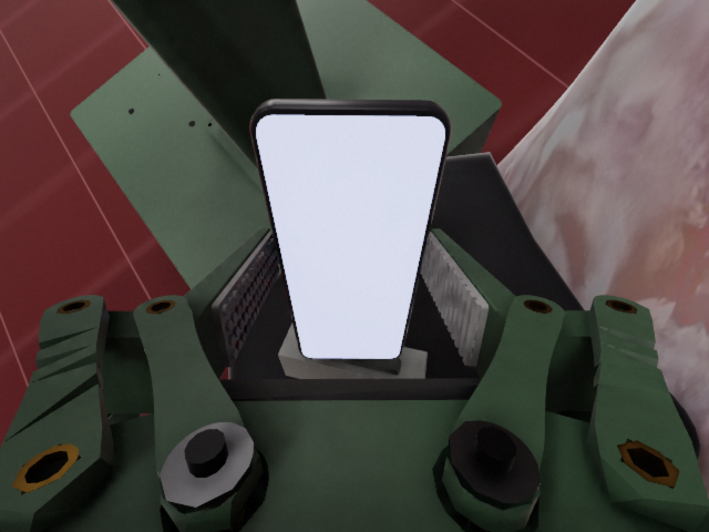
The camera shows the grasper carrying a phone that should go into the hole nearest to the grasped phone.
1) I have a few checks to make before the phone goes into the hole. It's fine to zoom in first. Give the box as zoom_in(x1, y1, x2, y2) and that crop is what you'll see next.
zoom_in(150, 70, 560, 480)
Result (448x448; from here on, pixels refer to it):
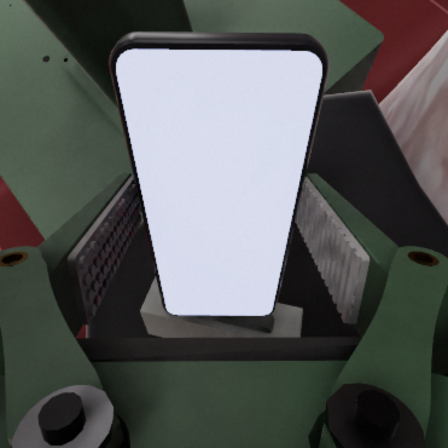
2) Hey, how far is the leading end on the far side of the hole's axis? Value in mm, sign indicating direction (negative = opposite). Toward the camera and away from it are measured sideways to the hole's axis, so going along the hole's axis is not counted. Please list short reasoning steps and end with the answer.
Leading end at [219, 311], hole at [218, 311]
Gap along the axis ≈ 8.3 mm
Pushed straight in, it lands at [219, 317]
Its miss has a component of 5.8 px toward the camera
Scale that way ≈ 1.41 px/mm
Offset = 5.8 / 1.41 = 4.1 mm
Final answer: -4.1
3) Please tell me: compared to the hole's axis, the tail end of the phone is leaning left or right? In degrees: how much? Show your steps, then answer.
Leading end at [219, 311]
50 mm back along its center line: [219, 263]
If it were straight, that would be at [219, 267]
The difference has a component of 0.5 px right
At about 1.87 px/mm, that's 0.5 / 1.87 = 0.3 mm
Its tail end leans asin(0.3 / 50) = 0° that way
Final answer: 0°
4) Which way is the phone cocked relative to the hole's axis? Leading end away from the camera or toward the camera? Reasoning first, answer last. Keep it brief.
Leading end at [219, 311]
50 mm back along its center line: [219, 263]
If it were straight, that would be at [219, 267]
The difference has a component of 4.1 px away from the camera
At about 1.57 px/mm, that's 4.1 / 1.57 = 2.6 mm
Its tail end leans asin(2.6 / 50) = 3° that way, so its leading end points toward the camera
Final answer: toward
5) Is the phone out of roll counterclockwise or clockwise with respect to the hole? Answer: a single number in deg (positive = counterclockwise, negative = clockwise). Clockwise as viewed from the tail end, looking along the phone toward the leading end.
13
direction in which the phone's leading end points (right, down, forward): [-0.01, 0.72, 0.70]
